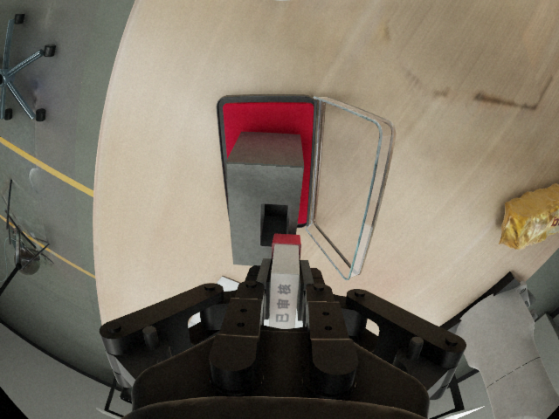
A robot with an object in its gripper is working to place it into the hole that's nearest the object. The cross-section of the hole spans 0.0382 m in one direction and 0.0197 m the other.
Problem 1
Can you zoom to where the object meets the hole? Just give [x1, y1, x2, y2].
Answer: [170, 180, 370, 380]
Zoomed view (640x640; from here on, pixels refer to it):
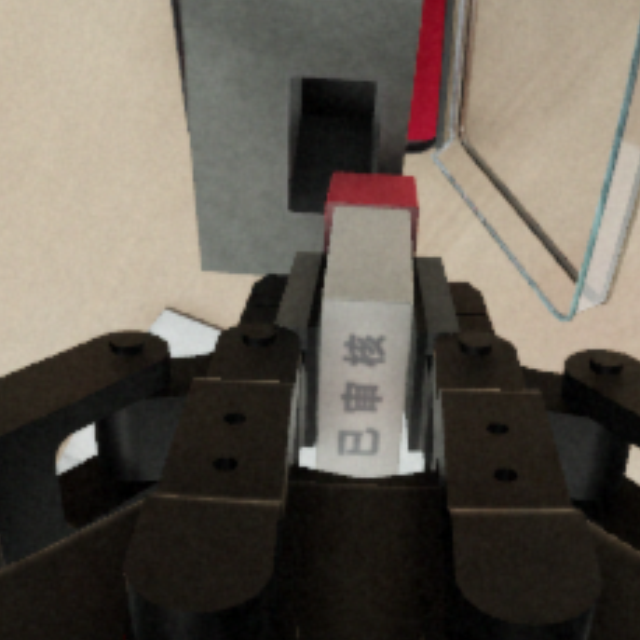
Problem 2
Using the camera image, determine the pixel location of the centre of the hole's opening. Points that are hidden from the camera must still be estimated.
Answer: (333, 151)
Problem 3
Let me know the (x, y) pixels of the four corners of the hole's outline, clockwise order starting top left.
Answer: (289, 76), (385, 82), (372, 217), (287, 211)
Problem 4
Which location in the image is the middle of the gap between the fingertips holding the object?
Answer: (366, 315)
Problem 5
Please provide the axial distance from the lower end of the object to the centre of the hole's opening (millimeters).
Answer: 10 mm
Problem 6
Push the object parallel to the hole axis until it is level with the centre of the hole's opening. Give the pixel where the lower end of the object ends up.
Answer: (370, 220)
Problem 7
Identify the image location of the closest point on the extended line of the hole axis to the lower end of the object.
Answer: (331, 182)
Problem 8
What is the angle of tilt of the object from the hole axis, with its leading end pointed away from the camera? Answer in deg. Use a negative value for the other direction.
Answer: 25
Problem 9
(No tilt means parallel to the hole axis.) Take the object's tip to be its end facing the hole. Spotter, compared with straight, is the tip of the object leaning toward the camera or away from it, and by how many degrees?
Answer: Away from the camera, 25°
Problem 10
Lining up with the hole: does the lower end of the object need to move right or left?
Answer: Left
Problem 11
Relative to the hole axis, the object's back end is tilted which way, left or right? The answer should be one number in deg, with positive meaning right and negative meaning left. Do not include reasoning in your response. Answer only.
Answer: -1
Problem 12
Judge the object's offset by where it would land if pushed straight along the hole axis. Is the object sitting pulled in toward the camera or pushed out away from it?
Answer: Pushed out away from the camera, 20 mm.
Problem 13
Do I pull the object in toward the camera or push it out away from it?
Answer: Pull it in toward the camera, 20 mm.
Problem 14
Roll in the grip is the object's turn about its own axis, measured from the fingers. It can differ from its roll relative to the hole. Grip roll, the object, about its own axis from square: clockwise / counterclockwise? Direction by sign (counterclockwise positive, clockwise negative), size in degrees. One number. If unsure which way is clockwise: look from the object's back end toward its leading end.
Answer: -1
